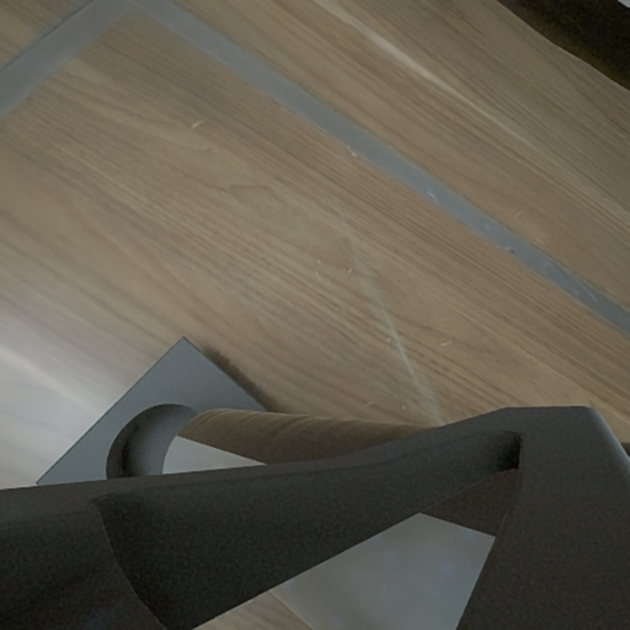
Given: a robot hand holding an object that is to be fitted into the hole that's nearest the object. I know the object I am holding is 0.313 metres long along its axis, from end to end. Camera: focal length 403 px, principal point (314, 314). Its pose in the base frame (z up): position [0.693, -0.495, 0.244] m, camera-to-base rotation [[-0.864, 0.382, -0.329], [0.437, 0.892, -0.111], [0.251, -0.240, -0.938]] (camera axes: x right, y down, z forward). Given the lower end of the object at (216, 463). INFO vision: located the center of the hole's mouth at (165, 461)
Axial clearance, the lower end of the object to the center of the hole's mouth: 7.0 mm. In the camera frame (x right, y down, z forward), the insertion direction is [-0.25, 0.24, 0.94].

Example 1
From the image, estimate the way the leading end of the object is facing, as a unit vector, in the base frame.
[0.27, -0.19, -0.94]
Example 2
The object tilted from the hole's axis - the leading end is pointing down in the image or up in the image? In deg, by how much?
up, 3°
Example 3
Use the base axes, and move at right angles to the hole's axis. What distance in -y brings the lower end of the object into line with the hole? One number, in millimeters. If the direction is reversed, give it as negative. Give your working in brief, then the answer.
Move right ≈ -21.6 mm, along [-0.89, 0.45, 0.00]
Move down in the image ≈ -0.5 mm, along [0.45, 0.89, 0.00]
y: -21.6 × 0.45 + -0.5 × 0.89 = -10.2 mm
Answer: 10.2
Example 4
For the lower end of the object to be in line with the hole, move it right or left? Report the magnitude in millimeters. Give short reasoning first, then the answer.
Leading end at (216, 463), hole at (165, 461)
Gap along the axis ≈ 7.0 mm
Pushed straight in, it lands at (216, 461)
Its miss has a component of 50.6 px right
Scale that way ≈ 2.35 px/mm
Offset = 50.6 / 2.35 = 21.5 mm
Answer: left, 21.5 mm
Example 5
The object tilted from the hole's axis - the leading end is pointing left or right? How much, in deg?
left, 19°
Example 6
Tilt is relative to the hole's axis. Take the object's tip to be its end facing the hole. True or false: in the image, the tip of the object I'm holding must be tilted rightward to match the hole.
True
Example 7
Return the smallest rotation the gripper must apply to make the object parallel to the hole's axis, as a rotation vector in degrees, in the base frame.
[11, 16, 0]
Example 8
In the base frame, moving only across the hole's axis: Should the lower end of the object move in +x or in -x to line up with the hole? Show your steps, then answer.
Move right ≈ -21.6 mm, along [-0.89, 0.45, 0.00]
Move down in the image ≈ -0.5 mm, along [0.45, 0.89, 0.00]
x: -21.6 × -0.89 + -0.5 × 0.45 = 19.0 mm
Answer: +x
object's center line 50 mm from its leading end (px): (269, 484)
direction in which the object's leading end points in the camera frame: [-0.55, 0.16, 0.82]
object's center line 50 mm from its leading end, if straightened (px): (219, 479)
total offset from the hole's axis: 21.6 mm
